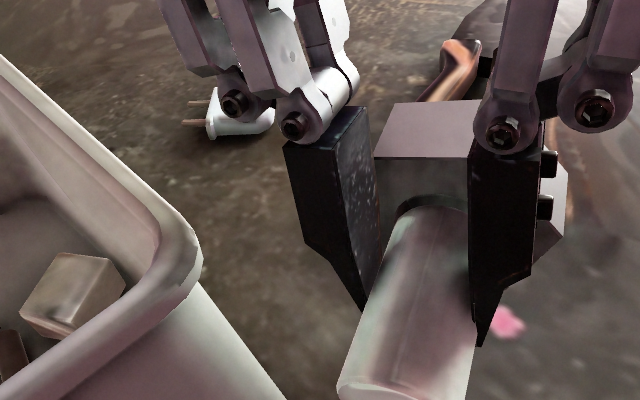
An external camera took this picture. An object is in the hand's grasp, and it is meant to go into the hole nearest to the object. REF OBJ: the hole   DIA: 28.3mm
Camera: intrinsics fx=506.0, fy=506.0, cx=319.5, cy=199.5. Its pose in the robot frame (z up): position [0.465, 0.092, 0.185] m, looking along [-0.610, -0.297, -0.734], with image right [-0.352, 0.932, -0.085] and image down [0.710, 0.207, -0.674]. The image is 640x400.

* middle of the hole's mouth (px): (443, 229)
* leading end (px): (443, 237)
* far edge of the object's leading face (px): (435, 264)
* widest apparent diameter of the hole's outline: 104 px
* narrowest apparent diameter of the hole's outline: 64 px
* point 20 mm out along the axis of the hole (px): (427, 287)
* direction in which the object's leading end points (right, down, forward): [0.36, -0.71, 0.61]
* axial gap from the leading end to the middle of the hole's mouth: 1.4 mm
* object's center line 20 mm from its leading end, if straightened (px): (427, 295)
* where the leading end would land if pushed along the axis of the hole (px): (444, 233)

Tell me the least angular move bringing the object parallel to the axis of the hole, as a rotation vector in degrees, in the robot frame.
[0, 0, 0]

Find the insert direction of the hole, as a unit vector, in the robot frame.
[-1.00, 0.00, 0.00]

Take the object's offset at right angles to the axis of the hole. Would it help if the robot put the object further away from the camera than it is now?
No

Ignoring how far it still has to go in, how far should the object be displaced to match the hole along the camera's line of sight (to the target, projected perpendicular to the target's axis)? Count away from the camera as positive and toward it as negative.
-1.4 mm

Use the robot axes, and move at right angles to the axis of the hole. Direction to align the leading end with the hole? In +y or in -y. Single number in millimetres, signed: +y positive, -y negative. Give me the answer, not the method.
-0.5

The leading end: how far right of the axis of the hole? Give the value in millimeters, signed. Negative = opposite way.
+0.6

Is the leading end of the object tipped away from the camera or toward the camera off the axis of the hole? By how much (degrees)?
0 deg
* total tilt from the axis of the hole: 0 deg
